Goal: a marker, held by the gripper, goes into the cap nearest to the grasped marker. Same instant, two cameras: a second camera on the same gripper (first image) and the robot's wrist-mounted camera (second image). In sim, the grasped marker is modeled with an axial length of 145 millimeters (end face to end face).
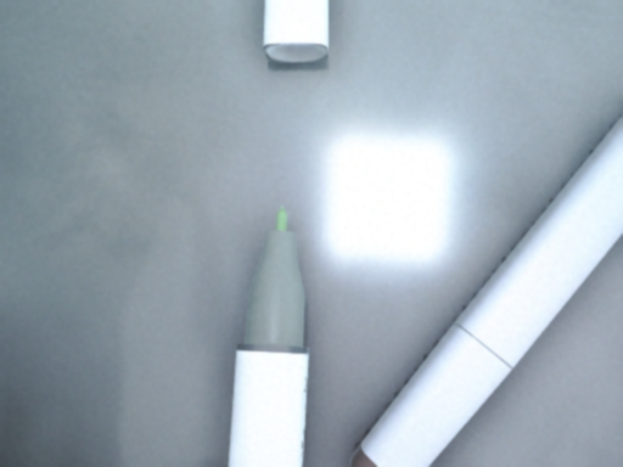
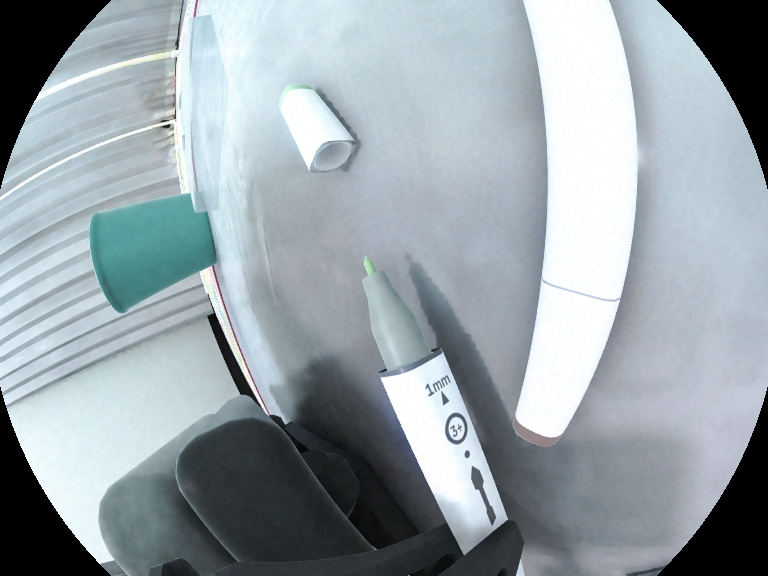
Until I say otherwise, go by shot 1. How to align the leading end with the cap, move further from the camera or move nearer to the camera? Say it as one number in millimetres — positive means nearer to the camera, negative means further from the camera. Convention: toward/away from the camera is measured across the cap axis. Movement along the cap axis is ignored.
-6.3

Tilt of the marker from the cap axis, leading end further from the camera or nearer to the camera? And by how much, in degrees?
6° further

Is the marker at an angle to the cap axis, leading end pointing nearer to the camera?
no
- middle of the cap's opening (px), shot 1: (296, 53)
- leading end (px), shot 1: (282, 205)
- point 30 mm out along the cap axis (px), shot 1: (294, 186)
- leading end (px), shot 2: (365, 255)
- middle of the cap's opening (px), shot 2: (332, 157)
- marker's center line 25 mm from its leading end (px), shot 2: (402, 343)
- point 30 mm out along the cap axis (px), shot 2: (378, 232)
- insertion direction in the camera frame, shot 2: [-0.49, -0.86, 0.13]
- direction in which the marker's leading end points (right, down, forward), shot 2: [-0.38, -0.91, 0.17]
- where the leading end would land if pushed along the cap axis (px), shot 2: (313, 163)
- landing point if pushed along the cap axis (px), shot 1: (285, 44)

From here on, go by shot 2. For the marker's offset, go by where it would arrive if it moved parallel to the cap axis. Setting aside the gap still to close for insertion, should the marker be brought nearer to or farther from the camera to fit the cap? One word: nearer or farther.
farther

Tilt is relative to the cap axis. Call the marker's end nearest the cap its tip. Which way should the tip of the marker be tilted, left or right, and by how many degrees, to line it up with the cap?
Left, 6 degrees

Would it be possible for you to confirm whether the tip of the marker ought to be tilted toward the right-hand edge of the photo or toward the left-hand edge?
It ought to be tilted toward the left-hand edge.
